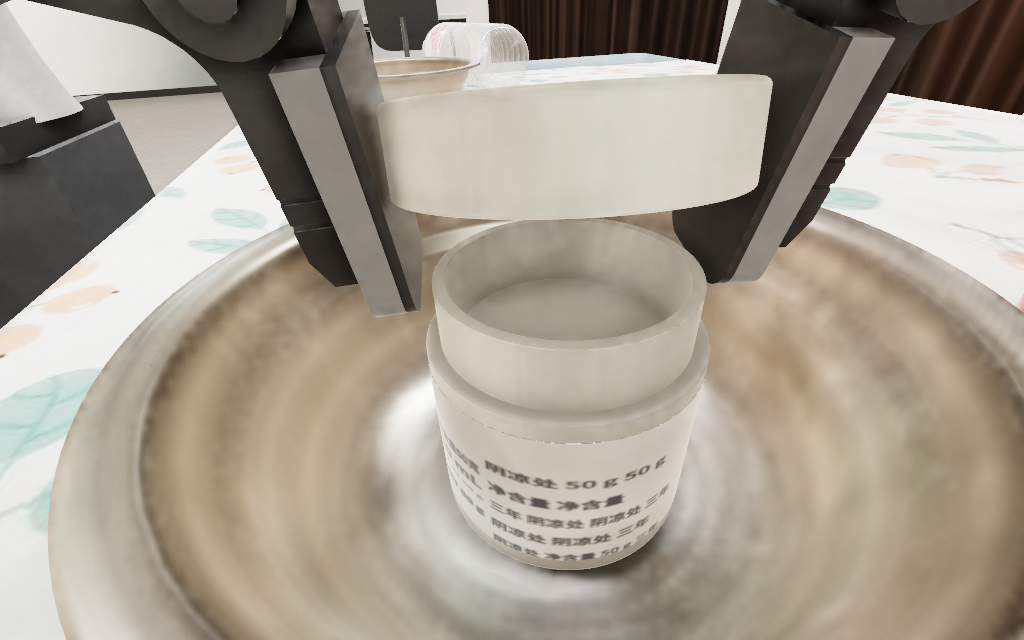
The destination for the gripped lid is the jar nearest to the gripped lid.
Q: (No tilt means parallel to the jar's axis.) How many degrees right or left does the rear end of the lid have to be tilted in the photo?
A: 2° right.
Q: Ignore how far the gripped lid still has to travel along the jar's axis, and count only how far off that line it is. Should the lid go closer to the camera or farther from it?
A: Closer
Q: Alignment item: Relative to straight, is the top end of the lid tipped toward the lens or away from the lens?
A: The top end is tipped 11° away from the lens.
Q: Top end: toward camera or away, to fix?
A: toward
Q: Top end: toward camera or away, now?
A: away
